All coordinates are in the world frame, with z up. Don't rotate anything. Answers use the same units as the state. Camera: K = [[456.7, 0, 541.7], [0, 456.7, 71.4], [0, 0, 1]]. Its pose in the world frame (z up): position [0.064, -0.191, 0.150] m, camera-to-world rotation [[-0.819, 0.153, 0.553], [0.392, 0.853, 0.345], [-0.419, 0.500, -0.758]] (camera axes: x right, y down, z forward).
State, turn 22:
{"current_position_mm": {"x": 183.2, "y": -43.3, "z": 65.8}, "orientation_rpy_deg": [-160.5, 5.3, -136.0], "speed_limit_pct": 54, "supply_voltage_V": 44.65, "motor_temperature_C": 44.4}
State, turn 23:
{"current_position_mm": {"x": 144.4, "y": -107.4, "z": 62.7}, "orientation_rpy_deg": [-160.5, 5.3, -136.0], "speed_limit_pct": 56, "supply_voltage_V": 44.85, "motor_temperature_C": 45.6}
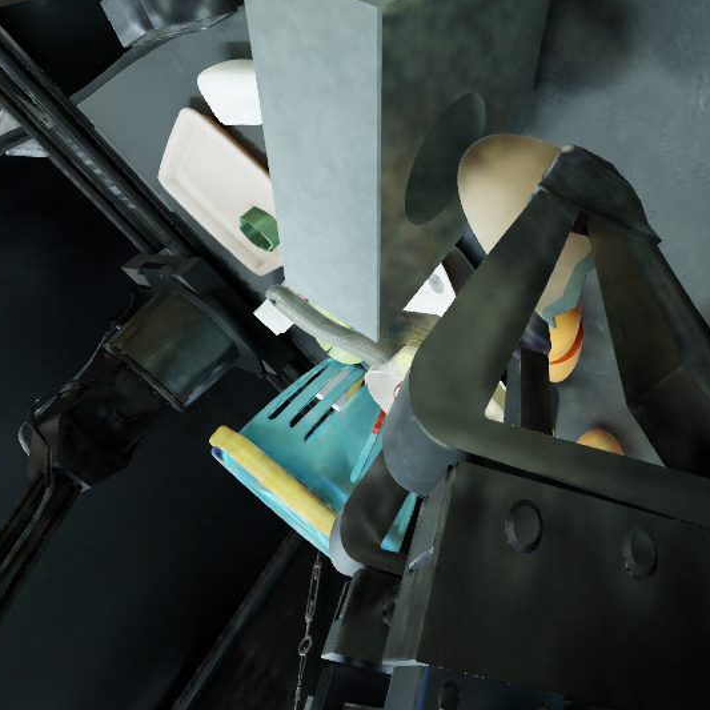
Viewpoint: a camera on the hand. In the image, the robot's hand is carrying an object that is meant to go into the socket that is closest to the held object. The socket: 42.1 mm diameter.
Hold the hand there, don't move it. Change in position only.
{"x": 0.0, "y": 0.0, "z": 0.0}
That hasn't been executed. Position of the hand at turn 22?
{"x": 183.2, "y": -43.3, "z": 65.8}
